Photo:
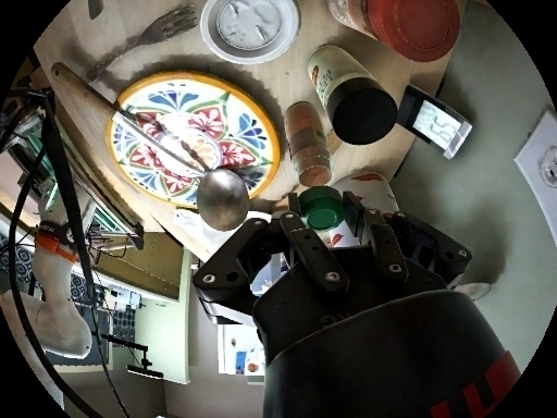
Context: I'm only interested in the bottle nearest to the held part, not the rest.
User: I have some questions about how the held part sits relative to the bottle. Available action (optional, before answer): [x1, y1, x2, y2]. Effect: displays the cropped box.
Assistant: [260, 140, 370, 250]
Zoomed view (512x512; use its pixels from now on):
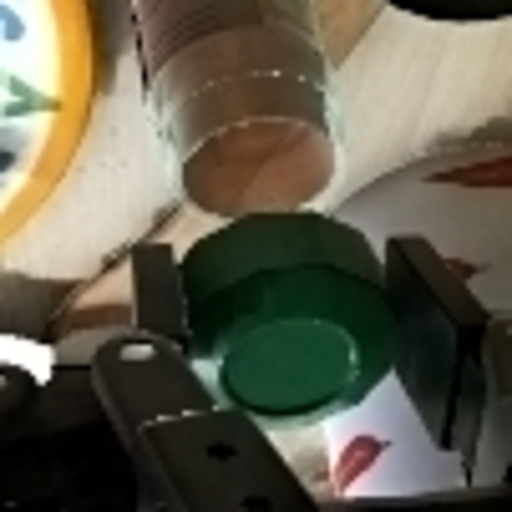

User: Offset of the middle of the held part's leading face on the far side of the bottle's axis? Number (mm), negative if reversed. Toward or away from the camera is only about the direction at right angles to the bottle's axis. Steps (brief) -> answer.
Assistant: Leading end at (274, 300), bottle at (260, 176)
Gap along the axis ≈ 26.5 mm
Pushed straight on, it lands at (253, 185)
Its miss has a component of 7.3 px farther from the camera
Scale that way ≈ 3.19 px/mm
Offset = 7.3 / 3.19 = 2.3 mm
Final answer: 2.3

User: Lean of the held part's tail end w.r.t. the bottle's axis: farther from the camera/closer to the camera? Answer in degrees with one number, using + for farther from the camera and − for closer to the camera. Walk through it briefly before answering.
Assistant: Leading end at (274, 300)
10 mm back along its center line: (283, 339)
If it were straight, that would be at (282, 348)
The difference has a component of 7.4 px closer to the camera
At about 2.73 px/mm, that's 7.4 / 2.73 = 2.7 mm
Its tail end leans asin(2.7 / 10) = 16° that way, so its leading end points farther from the camera
Final answer: -16

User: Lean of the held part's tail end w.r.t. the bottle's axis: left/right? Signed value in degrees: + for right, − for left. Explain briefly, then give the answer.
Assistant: Leading end at (274, 300)
10 mm back along its center line: (283, 339)
If it were straight, that would be at (282, 348)
The difference has a component of 2.7 px right
At about 5.75 px/mm, that's 2.7 / 5.75 = 0.5 mm
Its tail end leans asin(0.5 / 10) = 3° that way, so its leading end points left
Final answer: 3

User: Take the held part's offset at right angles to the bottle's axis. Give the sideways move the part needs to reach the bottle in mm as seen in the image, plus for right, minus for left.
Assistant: +1.7 mm

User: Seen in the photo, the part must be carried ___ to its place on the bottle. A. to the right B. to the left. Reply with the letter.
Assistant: A

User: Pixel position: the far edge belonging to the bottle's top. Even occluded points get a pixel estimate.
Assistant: (270, 228)

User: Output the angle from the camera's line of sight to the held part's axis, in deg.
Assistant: 43°

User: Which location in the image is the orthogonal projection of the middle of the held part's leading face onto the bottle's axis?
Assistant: (282, 292)

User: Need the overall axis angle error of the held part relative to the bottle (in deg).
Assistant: 16°
